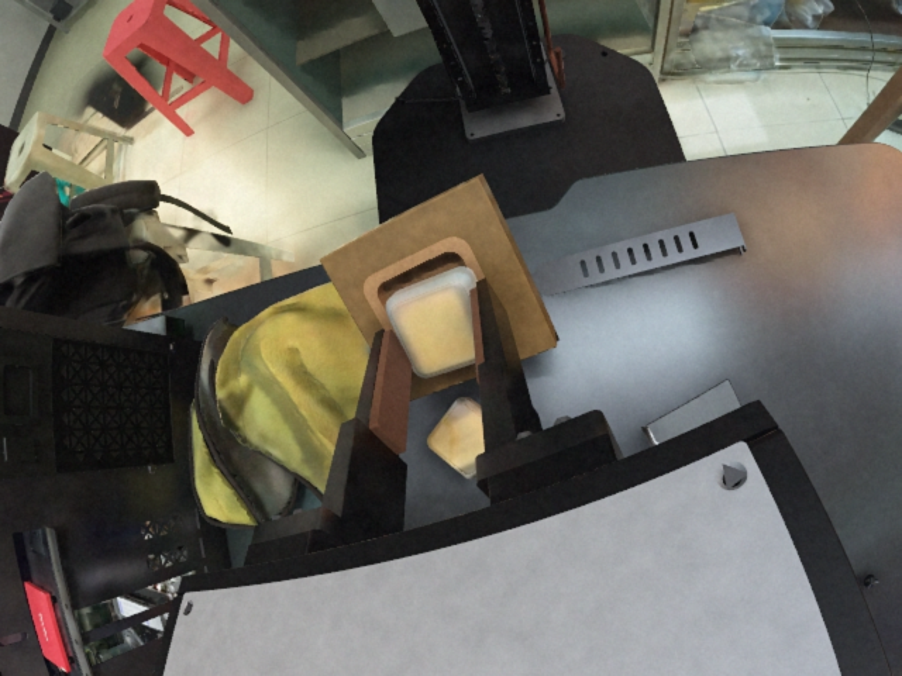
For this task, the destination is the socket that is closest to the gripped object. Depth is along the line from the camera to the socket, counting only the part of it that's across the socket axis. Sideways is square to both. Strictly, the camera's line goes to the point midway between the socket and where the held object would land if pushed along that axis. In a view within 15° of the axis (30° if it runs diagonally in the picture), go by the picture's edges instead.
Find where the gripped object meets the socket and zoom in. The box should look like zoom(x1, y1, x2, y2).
zoom(320, 160, 600, 440)
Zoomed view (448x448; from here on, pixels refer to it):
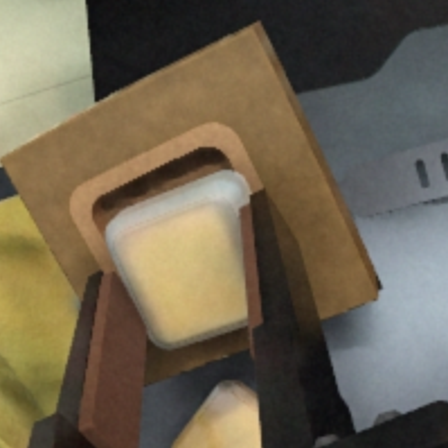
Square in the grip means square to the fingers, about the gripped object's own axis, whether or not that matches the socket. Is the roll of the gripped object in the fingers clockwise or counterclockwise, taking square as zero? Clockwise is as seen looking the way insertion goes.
Clockwise
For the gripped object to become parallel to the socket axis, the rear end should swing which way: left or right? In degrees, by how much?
Right, 2°
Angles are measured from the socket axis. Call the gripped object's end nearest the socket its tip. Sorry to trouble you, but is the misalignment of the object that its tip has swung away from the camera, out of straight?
Yes
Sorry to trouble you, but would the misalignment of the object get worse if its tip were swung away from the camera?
Yes
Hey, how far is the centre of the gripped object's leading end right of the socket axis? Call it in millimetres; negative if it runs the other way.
5.0
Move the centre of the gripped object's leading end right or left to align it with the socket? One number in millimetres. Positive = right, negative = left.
-5.0
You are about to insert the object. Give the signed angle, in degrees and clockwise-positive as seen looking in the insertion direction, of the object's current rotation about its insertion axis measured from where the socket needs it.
+4°
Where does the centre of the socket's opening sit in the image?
x=184, y=239
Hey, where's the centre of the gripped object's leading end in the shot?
x=200, y=254
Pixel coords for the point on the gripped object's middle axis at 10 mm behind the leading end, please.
x=193, y=268
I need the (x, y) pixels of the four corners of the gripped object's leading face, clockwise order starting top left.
x=108, y=213, x=240, y=162, x=293, y=297, x=165, y=338
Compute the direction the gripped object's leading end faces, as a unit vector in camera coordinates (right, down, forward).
[0.16, -0.35, 0.92]
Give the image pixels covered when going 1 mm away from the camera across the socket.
3.8
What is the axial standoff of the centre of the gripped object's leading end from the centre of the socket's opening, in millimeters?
5.4 mm
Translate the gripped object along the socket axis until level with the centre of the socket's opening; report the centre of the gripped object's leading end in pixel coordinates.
x=204, y=246
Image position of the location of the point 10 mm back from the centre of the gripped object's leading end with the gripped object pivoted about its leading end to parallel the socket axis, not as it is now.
x=194, y=272
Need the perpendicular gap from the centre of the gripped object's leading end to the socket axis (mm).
5.0 mm
